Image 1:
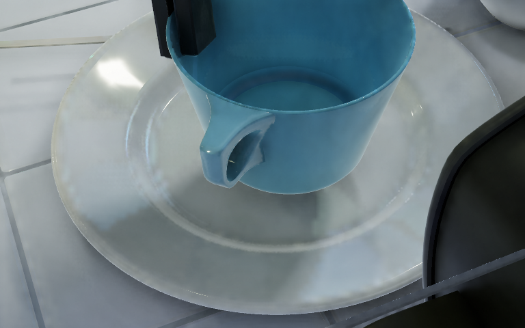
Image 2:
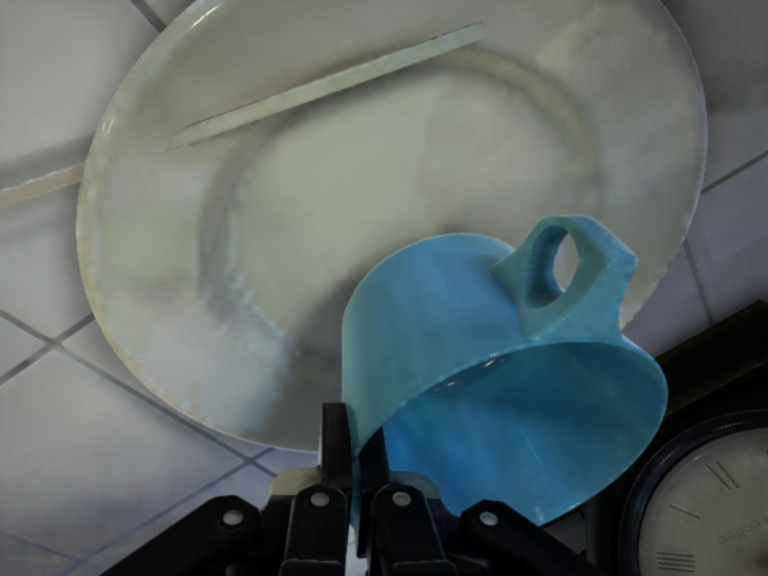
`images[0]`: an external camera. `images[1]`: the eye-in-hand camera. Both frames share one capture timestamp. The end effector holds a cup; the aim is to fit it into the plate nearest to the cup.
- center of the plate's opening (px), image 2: (417, 267)
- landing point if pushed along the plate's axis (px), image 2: (434, 301)
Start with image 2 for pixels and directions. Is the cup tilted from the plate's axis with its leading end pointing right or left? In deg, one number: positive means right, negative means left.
-1
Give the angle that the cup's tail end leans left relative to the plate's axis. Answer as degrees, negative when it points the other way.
-1
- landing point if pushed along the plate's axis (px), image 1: (287, 143)
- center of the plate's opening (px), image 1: (278, 115)
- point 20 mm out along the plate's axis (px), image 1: (277, 83)
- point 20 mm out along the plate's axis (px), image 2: (433, 306)
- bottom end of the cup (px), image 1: (287, 136)
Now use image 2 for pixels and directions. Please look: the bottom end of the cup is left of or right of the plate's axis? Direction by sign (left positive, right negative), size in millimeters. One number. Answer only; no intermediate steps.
-0.6
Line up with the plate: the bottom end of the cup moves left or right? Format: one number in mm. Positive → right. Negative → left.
-0.6
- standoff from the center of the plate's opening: 4.5 mm
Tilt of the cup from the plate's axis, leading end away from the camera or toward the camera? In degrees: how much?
toward, 1 deg
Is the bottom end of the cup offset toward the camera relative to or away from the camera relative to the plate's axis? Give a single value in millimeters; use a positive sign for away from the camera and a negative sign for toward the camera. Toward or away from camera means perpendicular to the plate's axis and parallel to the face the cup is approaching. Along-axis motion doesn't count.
18.6
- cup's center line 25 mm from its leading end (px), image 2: (461, 360)
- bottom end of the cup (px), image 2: (437, 310)
